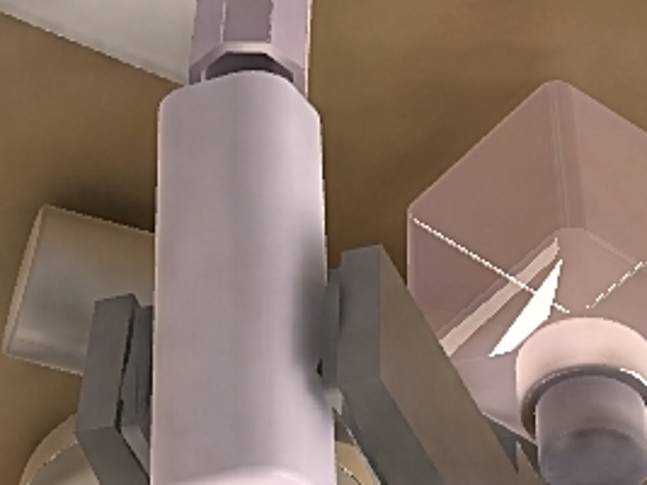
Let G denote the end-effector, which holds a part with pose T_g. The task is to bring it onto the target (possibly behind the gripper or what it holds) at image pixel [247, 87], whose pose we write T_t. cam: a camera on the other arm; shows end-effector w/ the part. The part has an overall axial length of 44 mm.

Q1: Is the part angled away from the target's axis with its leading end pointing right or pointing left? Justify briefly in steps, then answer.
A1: Leading end at (239, 112)
30 mm back along its center line: (242, 376)
If it were straight, that would be at (219, 329)
The difference has a component of 28.2 px right
At about 9.95 px/mm, that's 28.2 / 9.95 = 2.8 mm
Its back end leans asin(2.8 / 30) = 5° that way, so its leading end points left
Answer: Left
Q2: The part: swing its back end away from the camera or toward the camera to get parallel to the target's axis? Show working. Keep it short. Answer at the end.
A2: If it were straight, the part would be seen about 44° from end-on
It's seen about 59° from end-on
Its back end leans 59 - 44 = 15° away from the camera, so its leading end points toward the camera
Answer: Toward
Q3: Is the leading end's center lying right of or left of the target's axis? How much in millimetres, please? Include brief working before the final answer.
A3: Leading end at (239, 112), target at (247, 87)
Gap along the axis ≈ 4.1 mm
Pushed straight on, it lands at (242, 87)
Its miss has a component of 5.3 px left
Scale that way ≈ 8.71 px/mm
Offset = 5.3 / 8.71 = 0.6 mm
Answer: Left, 0.6 mm
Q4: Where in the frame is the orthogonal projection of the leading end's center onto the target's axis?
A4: (245, 113)
